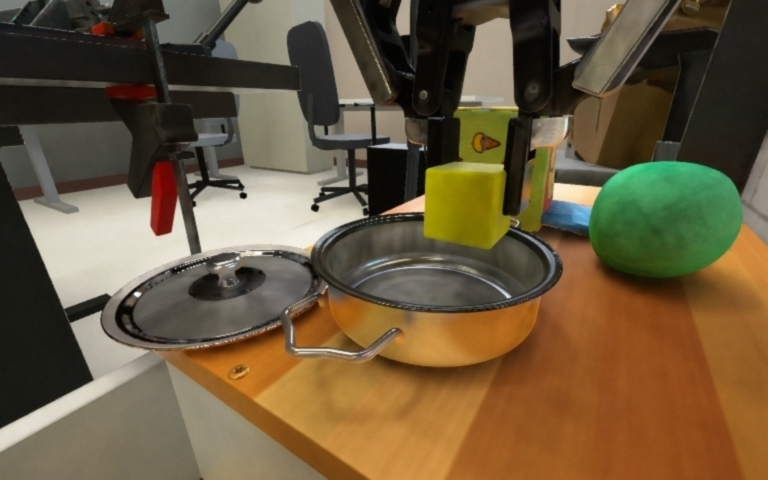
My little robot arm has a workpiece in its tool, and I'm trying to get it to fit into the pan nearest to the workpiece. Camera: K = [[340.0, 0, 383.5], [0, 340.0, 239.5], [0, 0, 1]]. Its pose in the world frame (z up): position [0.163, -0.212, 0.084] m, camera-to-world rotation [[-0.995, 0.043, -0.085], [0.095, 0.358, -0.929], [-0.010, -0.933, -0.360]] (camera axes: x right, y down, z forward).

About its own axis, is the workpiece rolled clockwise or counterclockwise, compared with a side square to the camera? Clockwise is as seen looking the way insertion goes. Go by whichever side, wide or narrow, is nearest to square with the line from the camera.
Clockwise
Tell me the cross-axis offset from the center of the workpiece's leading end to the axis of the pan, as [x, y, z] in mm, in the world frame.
[17.2, 5.1, 0.0]
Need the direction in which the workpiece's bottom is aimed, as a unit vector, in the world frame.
[0.01, 0.03, -1.00]
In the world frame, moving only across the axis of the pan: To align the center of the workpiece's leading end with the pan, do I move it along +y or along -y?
+y
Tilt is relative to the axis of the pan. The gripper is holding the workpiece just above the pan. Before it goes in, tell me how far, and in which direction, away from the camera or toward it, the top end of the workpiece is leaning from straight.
2 degrees, away from the camera
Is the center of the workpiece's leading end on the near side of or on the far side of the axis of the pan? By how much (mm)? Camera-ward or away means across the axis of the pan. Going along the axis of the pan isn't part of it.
Far side, 9.9 mm
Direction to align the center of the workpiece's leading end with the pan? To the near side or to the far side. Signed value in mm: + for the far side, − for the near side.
-9.9
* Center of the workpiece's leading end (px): (467, 234)
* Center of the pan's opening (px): (431, 245)
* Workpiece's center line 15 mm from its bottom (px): (469, 201)
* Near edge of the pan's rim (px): (419, 306)
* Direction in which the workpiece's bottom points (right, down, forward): [0.01, 0.94, 0.33]
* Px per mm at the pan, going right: 2.4
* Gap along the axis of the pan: 2.3 mm
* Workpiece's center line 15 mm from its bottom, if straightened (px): (469, 201)
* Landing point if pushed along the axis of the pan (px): (466, 239)
